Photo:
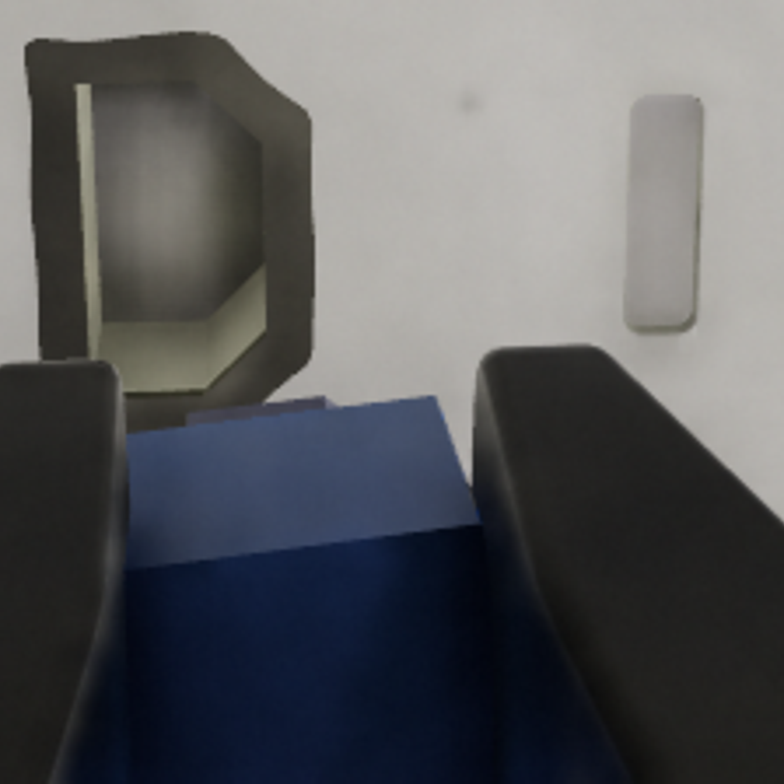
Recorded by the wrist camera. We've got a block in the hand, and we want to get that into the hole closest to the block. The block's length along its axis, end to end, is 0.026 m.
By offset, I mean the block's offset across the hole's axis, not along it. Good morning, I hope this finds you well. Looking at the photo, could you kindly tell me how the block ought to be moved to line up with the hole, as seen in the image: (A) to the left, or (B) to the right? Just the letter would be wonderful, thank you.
A

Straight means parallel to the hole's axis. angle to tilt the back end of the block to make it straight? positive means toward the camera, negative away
-9°

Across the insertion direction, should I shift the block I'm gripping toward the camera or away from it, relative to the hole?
I should shift it toward the camera.

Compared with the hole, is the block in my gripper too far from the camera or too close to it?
It's too far from the camera.
